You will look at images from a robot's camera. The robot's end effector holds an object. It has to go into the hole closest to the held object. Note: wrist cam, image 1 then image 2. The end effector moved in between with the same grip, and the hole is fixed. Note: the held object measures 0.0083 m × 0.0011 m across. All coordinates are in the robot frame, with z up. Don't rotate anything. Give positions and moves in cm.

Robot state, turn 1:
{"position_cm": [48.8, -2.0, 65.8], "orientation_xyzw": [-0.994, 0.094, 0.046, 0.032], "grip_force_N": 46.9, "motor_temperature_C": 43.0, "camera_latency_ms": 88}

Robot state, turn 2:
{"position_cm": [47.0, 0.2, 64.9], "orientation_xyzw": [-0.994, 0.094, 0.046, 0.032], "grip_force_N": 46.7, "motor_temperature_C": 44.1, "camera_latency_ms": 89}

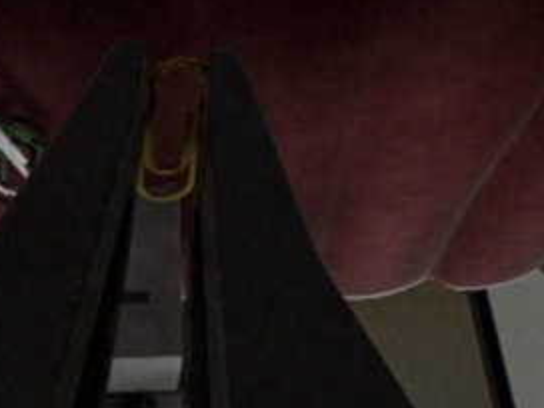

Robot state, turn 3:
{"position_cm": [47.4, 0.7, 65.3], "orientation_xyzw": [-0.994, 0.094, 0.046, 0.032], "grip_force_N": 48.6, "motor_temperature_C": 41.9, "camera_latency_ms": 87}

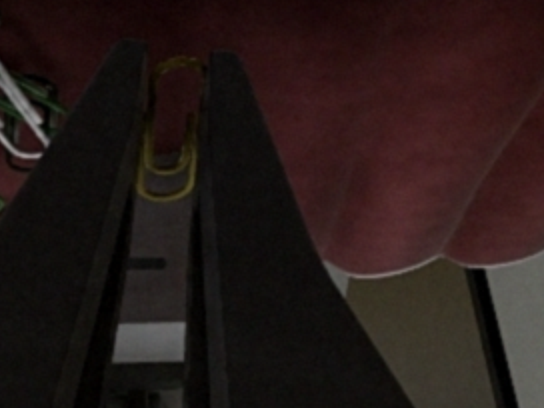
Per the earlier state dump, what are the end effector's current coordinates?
[47.4, 0.7, 65.3]
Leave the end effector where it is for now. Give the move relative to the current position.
[0.0, 0.0, 0.0]
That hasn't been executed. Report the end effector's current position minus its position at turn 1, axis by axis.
[-1.4, 2.7, -0.5]
